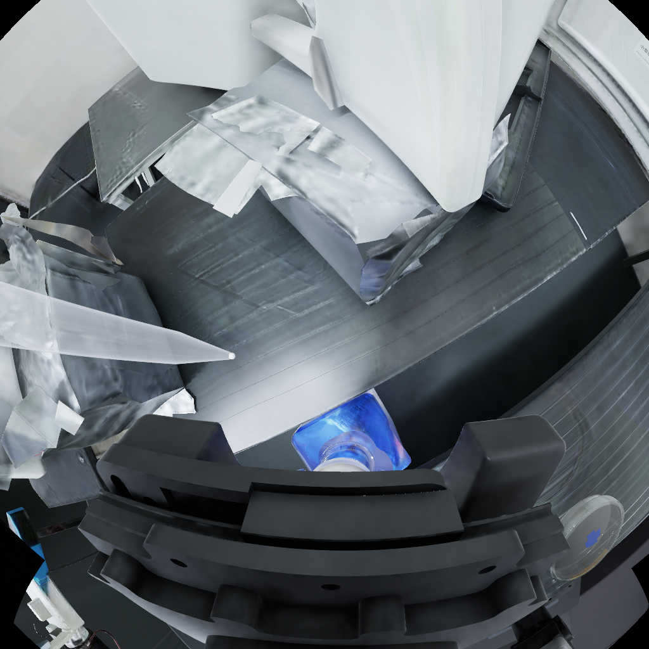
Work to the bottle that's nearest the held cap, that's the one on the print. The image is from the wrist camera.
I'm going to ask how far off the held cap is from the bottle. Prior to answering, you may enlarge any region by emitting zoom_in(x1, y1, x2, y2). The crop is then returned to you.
zoom_in(300, 420, 410, 530)
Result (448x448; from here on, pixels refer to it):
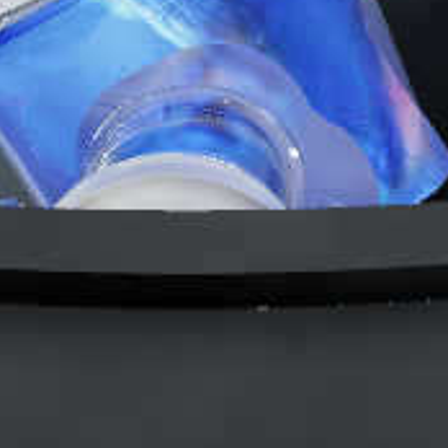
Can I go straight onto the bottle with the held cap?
Not yet. Tilt the held cap's back end 17° away from the viewer, pivoting on its leading end. Then slide it straight on.
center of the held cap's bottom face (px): (168, 290)
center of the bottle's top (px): (176, 248)
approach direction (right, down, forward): [0.12, 0.08, 0.99]
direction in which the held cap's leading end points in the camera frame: [0.05, 0.36, 0.93]
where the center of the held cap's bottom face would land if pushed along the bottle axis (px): (175, 249)
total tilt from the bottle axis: 17°
